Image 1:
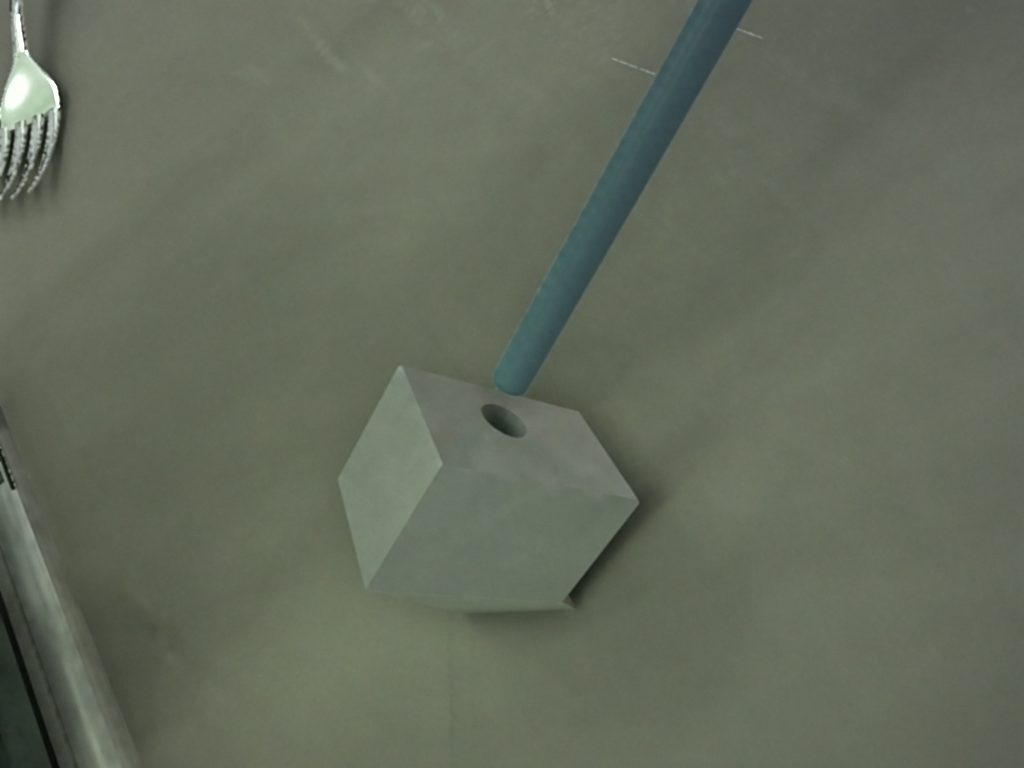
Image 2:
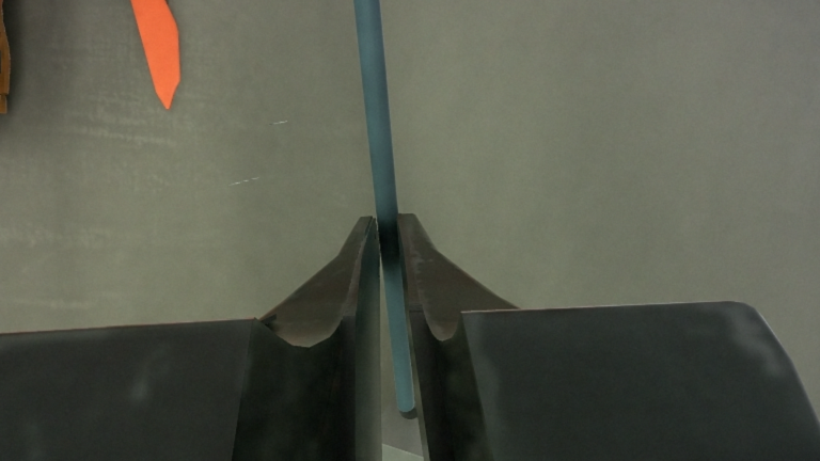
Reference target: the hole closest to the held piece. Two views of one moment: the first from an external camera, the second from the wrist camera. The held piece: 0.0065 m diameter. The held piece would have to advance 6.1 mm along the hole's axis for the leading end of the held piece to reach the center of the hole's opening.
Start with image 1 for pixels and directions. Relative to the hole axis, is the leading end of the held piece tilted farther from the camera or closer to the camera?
Farther

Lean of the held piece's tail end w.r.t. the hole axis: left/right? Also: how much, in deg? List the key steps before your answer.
Leading end at (506, 387)
50 mm back along its center line: (666, 104)
If it were straight, that would be at (679, 111)
The difference has a component of 14.1 px left
At about 7.21 px/mm, that's 14.1 / 7.21 = 2.0 mm
Its tail end leans asin(2.0 / 50) = 2° that way, so its leading end points right
Answer: Left, 2°

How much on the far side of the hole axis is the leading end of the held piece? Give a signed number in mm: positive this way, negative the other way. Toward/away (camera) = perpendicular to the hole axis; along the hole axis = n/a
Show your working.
Image 1: leading end at (506, 387), hole at (504, 420)
Image 2: leading end at (405, 405), hole at (410, 409)
Let g be the gap along the axis, d the offset away from image 1's camera, and s the offset to the right in image 1
s ≈ -2.6 mm
In image 1 it looks 4.9 mm out along the axis: 0.9 g + 0.44 d + 0.01 s = 4.9
In image 2 it looks -1.7 mm across the axis (right is positive): -0.46 d + 0.89 s = -1.7
Solving: g = 6.1 mm, d = -1.3 mm
Answer: -1.3

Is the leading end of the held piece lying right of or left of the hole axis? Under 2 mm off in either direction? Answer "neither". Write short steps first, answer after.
Leading end at (506, 387), hole at (504, 420)
Gap along the axis ≈ 6.1 mm
Pushed straight in, it lands at (489, 415)
Its miss has a component of 14.9 px left
Scale that way ≈ 5.8 px/mm
Offset = 14.9 / 5.8 = 2.6 mm
Answer: Left
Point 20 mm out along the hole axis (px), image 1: (563, 326)
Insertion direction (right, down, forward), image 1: [-0.49, 0.78, 0.39]
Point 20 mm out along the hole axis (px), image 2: (408, 377)
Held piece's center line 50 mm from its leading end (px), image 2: (397, 321)
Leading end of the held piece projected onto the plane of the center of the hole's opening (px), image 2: (406, 415)

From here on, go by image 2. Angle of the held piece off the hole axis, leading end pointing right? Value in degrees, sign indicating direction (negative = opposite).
0
